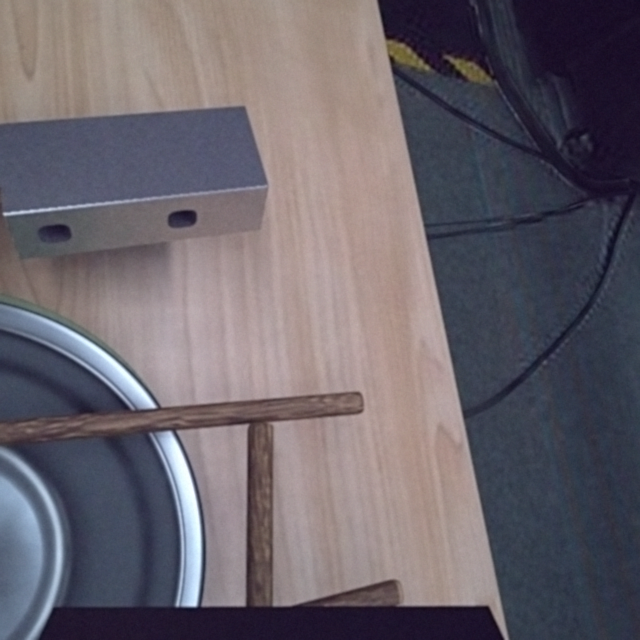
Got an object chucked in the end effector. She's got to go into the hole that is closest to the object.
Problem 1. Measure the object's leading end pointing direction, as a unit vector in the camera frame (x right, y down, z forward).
[-0.03, -0.89, 0.45]
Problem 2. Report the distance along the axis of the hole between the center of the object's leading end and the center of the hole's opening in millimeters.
68.9 mm
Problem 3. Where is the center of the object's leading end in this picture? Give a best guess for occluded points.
[260, 425]
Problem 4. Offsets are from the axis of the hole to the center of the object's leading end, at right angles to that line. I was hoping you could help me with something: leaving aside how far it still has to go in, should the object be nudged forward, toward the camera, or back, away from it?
forward
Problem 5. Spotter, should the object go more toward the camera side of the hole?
Yes
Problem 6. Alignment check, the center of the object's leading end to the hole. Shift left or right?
Left
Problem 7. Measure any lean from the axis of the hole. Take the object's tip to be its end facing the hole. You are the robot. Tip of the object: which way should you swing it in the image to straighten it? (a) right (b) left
b
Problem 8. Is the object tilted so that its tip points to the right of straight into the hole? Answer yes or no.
yes
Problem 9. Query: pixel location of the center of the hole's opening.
[182, 219]
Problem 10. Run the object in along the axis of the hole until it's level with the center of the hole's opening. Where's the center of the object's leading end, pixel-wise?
[212, 231]
